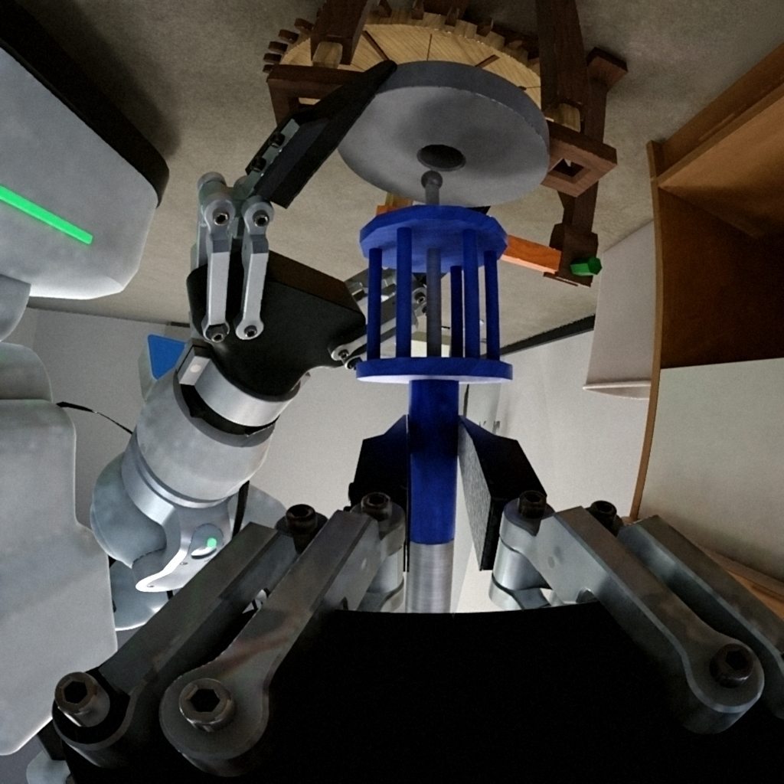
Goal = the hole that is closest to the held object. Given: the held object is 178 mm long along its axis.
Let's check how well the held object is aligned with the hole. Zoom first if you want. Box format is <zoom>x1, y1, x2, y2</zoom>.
<zoom>360, 110, 500, 250</zoom>
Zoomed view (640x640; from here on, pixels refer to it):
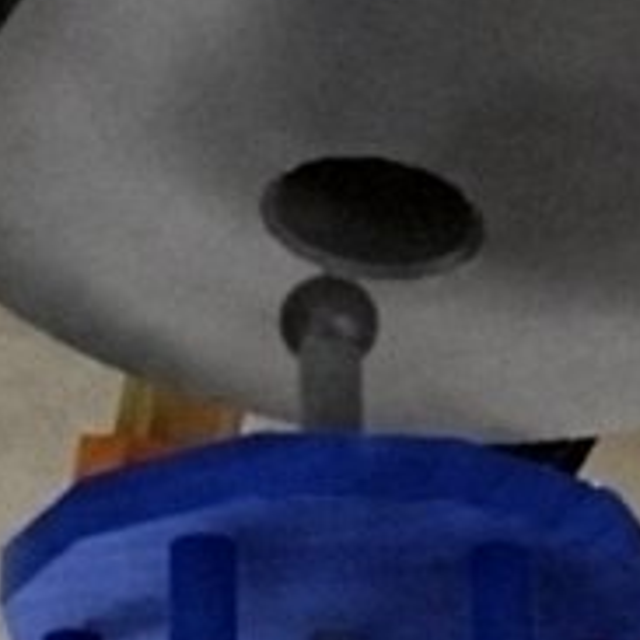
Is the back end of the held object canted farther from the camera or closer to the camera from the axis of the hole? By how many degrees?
0 degrees
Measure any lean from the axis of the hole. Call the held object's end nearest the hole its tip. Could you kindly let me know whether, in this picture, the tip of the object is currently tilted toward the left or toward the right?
The tip is tilted toward the left.
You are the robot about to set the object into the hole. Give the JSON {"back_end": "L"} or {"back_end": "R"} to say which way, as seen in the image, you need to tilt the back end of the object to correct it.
{"back_end": "L"}
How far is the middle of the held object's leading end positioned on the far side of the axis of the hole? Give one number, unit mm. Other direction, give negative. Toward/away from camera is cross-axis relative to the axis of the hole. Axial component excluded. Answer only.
-1.9
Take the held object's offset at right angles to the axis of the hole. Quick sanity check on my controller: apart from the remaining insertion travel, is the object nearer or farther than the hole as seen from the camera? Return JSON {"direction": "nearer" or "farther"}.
{"direction": "nearer"}
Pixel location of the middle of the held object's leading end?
(327, 281)
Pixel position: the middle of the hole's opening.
(372, 220)
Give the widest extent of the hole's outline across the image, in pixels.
212 px
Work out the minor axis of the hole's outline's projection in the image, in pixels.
113 px
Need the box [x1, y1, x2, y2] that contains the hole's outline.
[267, 160, 478, 276]
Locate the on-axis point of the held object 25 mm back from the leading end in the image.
(334, 556)
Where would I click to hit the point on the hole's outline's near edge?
(381, 161)
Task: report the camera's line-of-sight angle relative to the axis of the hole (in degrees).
55 degrees
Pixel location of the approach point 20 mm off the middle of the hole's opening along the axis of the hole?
(342, 421)
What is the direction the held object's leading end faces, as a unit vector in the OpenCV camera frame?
[0.01, -1.00, 0.02]
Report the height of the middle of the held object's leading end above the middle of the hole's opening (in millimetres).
8.1 mm
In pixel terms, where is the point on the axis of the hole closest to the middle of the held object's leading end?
(360, 298)
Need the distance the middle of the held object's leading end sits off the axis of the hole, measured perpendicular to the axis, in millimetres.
3.4 mm
